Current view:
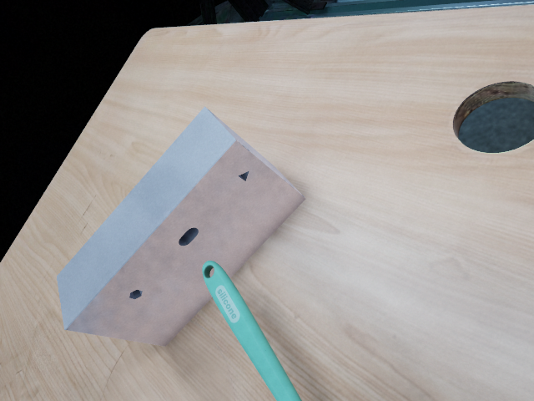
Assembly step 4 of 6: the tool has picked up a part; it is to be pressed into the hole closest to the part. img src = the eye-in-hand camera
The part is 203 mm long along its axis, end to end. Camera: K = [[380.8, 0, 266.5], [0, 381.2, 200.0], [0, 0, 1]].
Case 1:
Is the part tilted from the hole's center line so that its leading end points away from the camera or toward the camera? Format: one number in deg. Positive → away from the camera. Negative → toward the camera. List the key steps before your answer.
If it were straight, the part would be seen about 50° from end-on
It's seen about 56° from end-on
Its back end leans 56 - 50 = 6° away from the camera, so its leading end points toward the camera
=> -6
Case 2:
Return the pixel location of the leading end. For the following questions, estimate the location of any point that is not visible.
(206, 263)
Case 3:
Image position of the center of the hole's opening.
(188, 236)
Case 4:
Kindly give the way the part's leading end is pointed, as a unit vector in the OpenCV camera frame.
[-0.52, -0.61, 0.60]
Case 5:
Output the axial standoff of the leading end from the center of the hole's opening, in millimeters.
28.5
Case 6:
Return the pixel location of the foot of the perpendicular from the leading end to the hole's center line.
(204, 266)
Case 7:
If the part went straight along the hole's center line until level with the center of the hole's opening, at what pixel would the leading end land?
(190, 233)
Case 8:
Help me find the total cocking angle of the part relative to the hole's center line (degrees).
6
